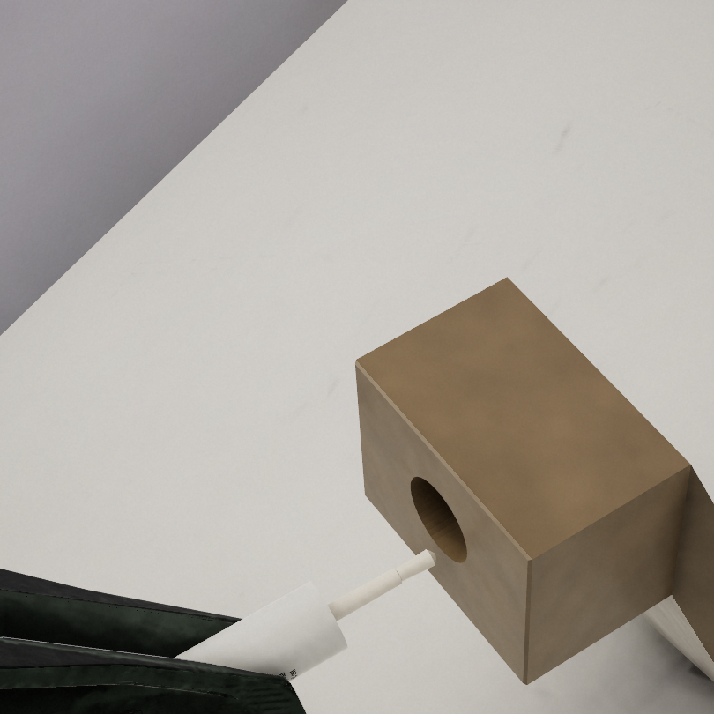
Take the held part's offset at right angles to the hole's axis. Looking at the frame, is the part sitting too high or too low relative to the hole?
Too low
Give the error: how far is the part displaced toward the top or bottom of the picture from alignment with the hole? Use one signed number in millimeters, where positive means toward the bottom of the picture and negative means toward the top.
+6 mm
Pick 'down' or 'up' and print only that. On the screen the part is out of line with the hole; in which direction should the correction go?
up
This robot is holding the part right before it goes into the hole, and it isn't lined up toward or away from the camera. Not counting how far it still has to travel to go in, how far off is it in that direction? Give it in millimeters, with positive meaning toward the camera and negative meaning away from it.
-7 mm
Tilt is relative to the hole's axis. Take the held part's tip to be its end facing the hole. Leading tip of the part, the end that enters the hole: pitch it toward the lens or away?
Away
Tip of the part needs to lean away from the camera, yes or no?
Yes
